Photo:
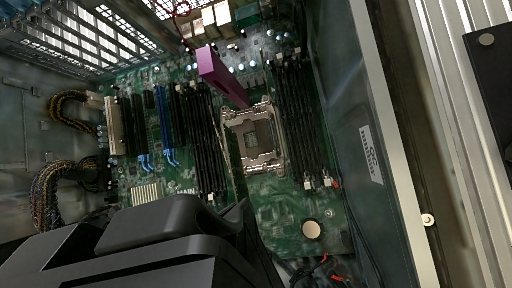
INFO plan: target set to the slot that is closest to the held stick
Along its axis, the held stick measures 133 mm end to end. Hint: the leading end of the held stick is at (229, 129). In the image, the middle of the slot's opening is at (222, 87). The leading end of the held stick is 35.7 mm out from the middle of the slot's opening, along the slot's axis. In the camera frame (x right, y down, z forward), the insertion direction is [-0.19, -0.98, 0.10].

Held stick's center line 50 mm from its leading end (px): (240, 185)
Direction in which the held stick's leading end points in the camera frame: [-0.22, -0.94, 0.27]
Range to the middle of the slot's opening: 17.4 cm
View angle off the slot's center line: 66 deg
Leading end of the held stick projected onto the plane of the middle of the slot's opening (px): (222, 90)
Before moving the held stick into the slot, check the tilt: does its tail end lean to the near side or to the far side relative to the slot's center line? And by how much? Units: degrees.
Near side, 10 deg
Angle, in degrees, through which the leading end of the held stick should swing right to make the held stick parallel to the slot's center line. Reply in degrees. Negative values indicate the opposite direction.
1
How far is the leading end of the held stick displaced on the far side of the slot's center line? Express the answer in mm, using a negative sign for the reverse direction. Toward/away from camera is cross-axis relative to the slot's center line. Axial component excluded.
6.1
